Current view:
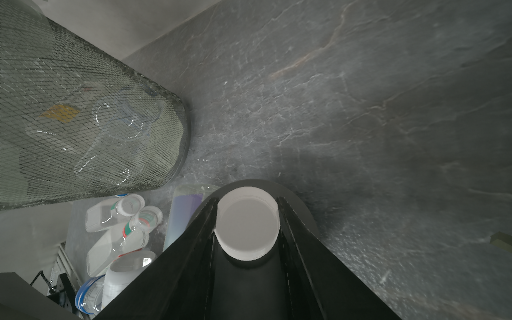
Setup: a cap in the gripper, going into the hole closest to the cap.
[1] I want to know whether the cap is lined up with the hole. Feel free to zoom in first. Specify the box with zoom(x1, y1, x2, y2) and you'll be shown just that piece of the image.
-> zoom(170, 150, 310, 290)
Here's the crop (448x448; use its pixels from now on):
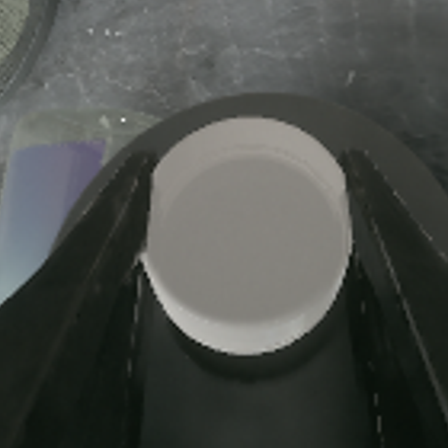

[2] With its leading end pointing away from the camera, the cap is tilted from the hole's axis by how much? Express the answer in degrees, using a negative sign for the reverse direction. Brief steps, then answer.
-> Leading end at [249, 239]
10 mm back along its center line: [247, 219]
If it were straight, that would be at [243, 219]
The difference has a component of 1.6 px closer to the camera
At about 5.07 px/mm, that's 1.6 / 5.07 = 0.3 mm
Its rear end leans asin(0.3 / 10) = 2° that way, so its leading end points farther from the camera
Answer: 2

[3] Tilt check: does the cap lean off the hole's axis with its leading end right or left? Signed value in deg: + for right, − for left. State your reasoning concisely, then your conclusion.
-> Leading end at [249, 239]
10 mm back along its center line: [247, 219]
If it were straight, that would be at [243, 219]
The difference has a component of 4.2 px right
At about 5.32 px/mm, that's 4.2 / 5.32 = 0.8 mm
Its rear end leans asin(0.8 / 10) = 5° that way, so its leading end points left
Answer: -5

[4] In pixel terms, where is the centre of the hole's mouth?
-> [253, 267]

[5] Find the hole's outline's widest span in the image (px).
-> 205

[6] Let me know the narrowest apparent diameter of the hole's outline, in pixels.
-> 187

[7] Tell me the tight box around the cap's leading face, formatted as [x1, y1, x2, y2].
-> [150, 152, 346, 353]

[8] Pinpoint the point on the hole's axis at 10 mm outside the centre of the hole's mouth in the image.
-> [249, 251]

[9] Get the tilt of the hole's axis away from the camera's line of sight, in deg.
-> 19

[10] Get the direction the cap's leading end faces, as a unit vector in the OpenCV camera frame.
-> [-0.01, 0.69, 0.73]

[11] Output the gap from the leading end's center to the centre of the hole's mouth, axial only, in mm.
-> 17.5

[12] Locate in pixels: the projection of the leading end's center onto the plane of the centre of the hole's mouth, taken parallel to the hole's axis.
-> [257, 268]

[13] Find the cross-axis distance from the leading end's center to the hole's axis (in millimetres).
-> 0.9
